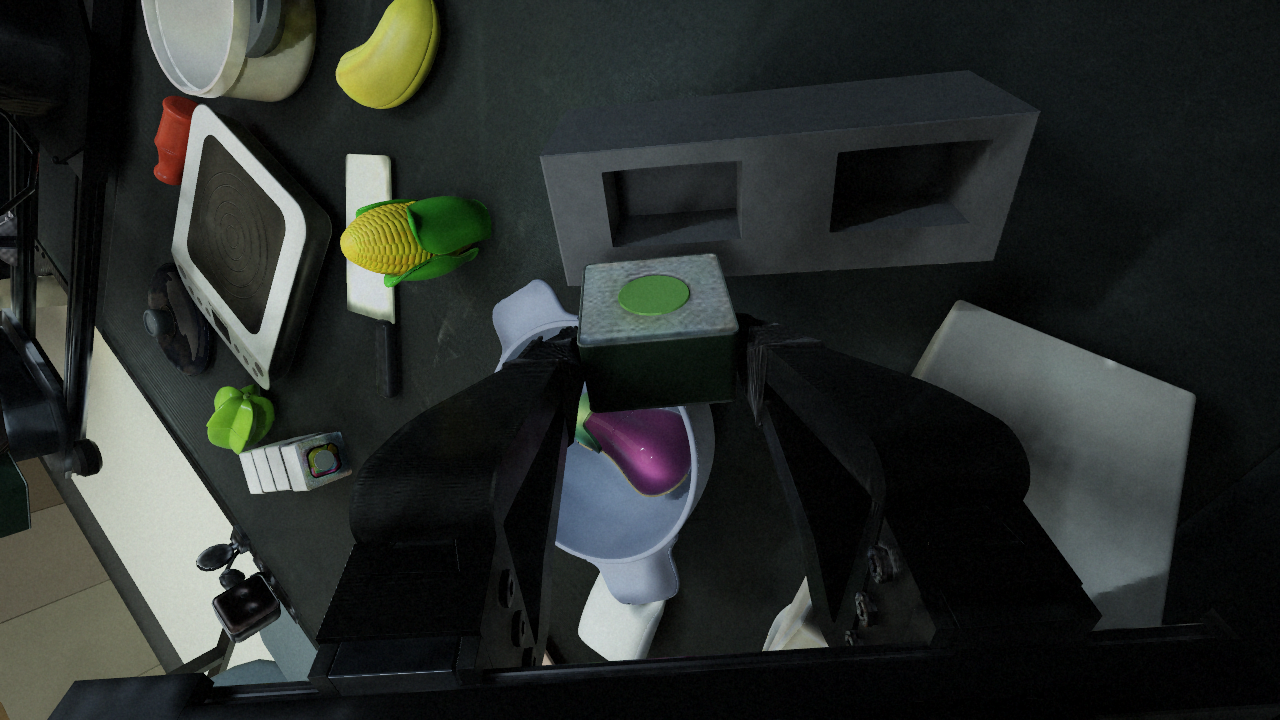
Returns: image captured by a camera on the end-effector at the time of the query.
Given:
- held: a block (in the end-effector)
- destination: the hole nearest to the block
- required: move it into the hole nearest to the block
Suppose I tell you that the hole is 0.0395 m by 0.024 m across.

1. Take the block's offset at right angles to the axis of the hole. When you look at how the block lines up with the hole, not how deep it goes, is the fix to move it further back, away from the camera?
No
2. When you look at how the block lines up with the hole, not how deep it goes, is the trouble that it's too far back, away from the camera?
Yes
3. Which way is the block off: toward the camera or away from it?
Away from the camera, 18.8 mm.
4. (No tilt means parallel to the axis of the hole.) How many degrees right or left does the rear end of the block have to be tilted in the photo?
6° left.
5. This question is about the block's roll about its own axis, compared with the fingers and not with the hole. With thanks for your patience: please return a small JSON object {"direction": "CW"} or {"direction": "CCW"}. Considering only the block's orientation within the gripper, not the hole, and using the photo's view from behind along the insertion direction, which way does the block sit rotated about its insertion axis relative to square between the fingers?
{"direction": "CCW"}
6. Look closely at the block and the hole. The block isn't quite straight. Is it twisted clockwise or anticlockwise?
clockwise
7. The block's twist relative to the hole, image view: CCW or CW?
CW
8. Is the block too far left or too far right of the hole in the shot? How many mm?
Left, 4.4 mm
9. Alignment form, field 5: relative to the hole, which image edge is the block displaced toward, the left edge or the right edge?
Left edge
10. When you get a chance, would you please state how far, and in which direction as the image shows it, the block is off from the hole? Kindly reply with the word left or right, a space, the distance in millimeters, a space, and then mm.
left 4.4 mm
